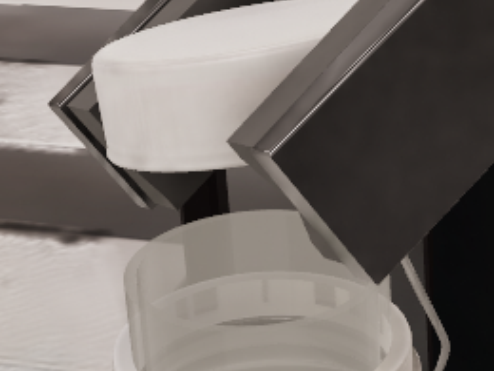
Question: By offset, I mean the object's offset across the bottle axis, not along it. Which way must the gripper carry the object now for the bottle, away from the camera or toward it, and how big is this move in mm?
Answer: Toward the camera, 1.3 mm.

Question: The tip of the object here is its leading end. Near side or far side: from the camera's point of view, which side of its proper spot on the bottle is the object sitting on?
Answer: Far side

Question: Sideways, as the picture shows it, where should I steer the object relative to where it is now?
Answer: Further left

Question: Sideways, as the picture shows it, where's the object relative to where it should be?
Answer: Too far right

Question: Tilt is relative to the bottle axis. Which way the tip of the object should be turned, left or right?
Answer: It should be turned to the left.

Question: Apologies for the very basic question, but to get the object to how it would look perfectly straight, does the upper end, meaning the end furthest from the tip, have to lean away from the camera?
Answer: No
